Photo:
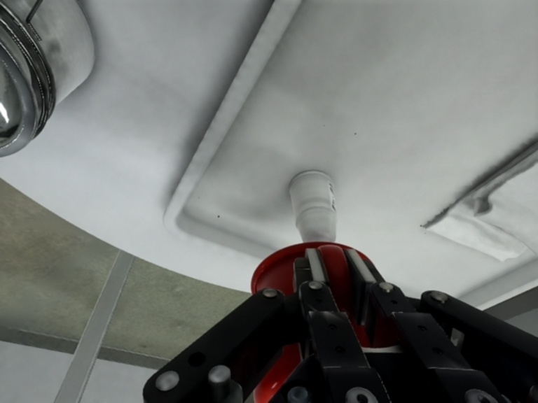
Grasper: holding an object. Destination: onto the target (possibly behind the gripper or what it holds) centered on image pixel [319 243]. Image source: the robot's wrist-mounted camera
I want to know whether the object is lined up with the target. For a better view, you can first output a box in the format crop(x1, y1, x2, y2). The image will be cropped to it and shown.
crop(220, 150, 430, 360)
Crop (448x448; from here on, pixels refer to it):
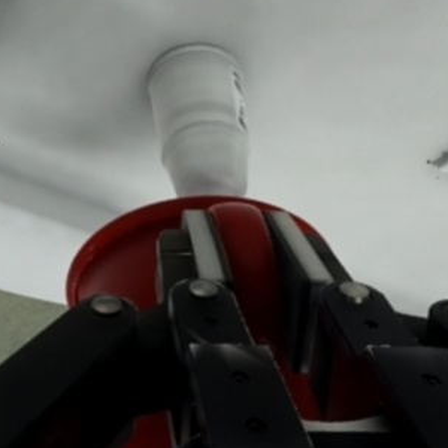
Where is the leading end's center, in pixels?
(199, 285)
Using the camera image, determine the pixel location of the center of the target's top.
(212, 199)
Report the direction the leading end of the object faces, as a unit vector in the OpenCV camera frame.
[0.01, -0.60, 0.80]
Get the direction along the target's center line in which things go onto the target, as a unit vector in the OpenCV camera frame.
[0.00, -0.69, 0.72]
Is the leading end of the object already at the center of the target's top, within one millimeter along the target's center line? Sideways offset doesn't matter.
No
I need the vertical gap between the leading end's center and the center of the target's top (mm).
41.1 mm
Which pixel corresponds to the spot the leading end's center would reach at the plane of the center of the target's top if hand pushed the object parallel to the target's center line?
(188, 192)
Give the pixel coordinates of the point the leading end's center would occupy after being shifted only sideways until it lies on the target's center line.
(226, 292)
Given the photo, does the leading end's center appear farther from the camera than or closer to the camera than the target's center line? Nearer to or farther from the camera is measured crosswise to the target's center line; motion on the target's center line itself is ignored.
Closer
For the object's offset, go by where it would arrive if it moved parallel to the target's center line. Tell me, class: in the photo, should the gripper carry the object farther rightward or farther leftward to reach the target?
It should carry it farther rightward.
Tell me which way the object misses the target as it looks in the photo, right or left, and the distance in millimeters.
Left, 9.2 millimeters
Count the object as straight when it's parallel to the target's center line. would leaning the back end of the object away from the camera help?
yes
